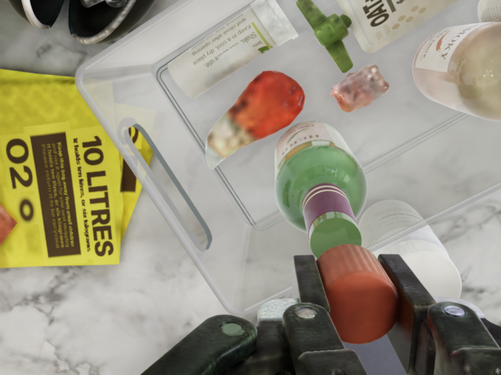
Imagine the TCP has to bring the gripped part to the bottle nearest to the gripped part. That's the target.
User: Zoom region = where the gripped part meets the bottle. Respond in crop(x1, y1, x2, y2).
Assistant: crop(270, 190, 440, 360)
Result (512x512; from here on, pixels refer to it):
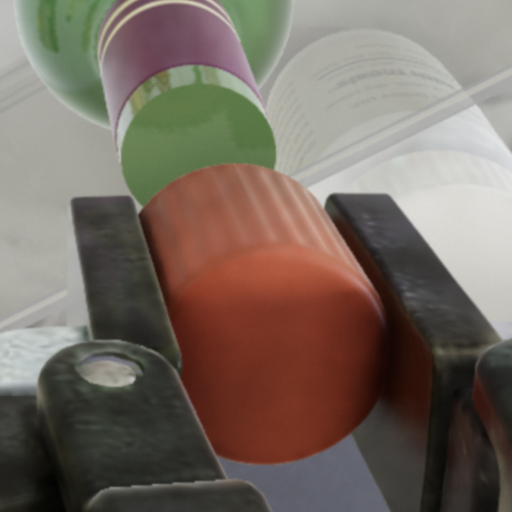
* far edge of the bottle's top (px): (218, 225)
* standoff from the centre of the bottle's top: 0.0357 m
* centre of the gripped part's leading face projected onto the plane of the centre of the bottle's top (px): (194, 143)
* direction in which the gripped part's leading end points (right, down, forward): [0.00, -0.26, 0.97]
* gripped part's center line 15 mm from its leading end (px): (257, 328)
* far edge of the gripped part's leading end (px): (256, 358)

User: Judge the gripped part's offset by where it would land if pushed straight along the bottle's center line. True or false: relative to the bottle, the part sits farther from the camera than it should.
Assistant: False
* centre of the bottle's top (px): (198, 156)
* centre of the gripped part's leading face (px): (229, 264)
